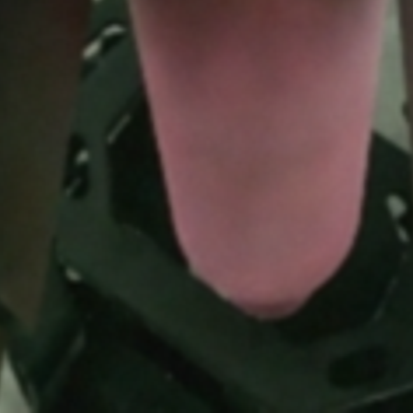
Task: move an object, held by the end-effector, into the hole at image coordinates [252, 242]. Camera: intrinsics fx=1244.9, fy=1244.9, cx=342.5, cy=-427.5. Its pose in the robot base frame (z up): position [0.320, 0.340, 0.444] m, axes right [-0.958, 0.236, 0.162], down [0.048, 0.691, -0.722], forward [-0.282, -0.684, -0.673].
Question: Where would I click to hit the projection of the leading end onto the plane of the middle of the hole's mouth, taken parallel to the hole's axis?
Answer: x=256, y=312

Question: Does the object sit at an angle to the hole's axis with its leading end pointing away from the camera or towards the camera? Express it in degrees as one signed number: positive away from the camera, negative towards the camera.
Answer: 3

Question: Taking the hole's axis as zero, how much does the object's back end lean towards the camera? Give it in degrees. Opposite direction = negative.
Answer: 3

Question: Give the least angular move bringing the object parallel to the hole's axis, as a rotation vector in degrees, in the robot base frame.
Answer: [-1, -8, 0]

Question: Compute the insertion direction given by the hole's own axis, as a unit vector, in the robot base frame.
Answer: [0.00, 0.00, -1.00]

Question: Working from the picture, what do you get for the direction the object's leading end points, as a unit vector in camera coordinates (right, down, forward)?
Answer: [-0.03, 0.72, 0.69]

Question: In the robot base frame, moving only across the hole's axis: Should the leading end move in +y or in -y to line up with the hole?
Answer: -y

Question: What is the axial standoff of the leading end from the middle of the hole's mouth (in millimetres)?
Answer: 23.5 mm

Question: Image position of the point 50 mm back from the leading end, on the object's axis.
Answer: x=266, y=170

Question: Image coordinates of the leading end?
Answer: x=270, y=272

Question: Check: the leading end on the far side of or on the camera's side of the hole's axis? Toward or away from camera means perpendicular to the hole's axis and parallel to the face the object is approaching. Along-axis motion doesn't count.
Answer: Camera's side

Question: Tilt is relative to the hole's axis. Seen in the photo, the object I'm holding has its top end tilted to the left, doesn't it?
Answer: Yes

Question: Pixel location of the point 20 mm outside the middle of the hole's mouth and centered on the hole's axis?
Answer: x=263, y=207

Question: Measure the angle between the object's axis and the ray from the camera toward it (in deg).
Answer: 17°

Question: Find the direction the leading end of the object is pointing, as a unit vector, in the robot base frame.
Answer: [-0.13, 0.02, -0.99]

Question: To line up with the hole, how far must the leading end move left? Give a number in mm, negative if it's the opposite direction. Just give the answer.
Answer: 5.3

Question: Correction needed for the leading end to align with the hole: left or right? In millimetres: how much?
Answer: Left, 5.3 mm
